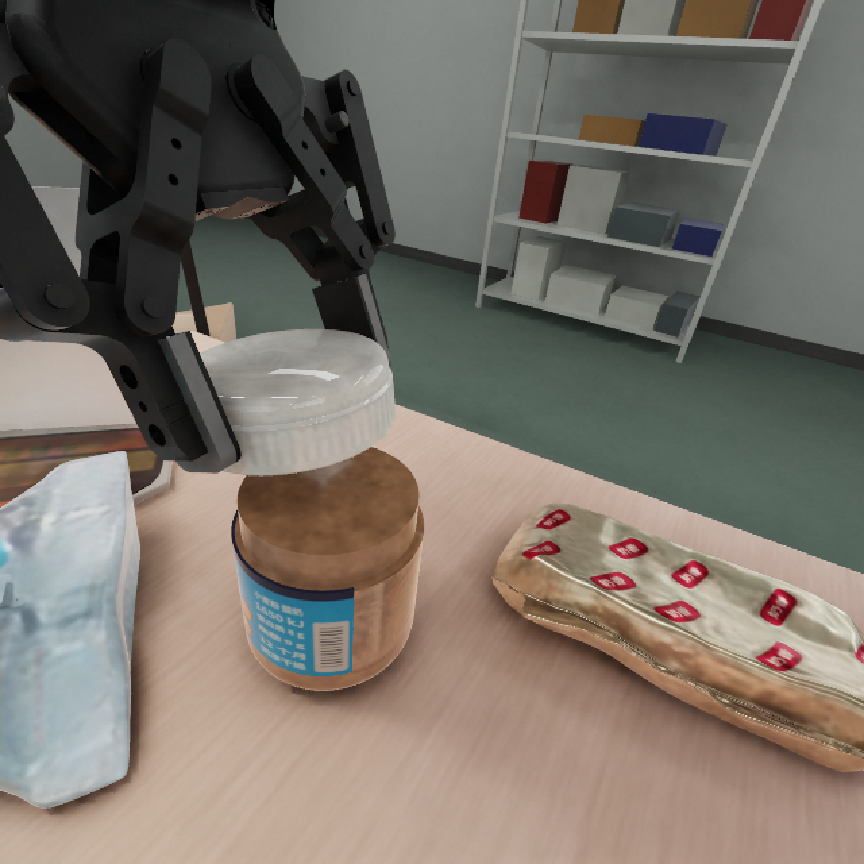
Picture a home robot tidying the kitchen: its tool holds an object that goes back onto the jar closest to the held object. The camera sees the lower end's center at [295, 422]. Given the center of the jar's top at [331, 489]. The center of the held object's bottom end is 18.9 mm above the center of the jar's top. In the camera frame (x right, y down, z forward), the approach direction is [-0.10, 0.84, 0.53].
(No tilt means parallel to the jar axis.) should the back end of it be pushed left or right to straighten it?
right
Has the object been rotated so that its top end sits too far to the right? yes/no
no
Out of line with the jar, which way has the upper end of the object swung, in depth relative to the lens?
Away from the lens
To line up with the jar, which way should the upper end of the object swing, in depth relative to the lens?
Toward the lens
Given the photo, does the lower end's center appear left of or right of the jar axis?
Left
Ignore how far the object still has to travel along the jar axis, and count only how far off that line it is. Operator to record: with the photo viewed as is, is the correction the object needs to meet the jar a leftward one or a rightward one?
Rightward
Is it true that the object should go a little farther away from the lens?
No
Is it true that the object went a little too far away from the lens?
Yes
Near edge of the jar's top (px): [336, 555]
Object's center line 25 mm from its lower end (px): [283, 353]
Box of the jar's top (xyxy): [237, 441, 419, 554]
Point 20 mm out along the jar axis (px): [330, 442]
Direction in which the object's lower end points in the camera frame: [0.04, 0.88, 0.47]
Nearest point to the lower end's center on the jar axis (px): [330, 445]
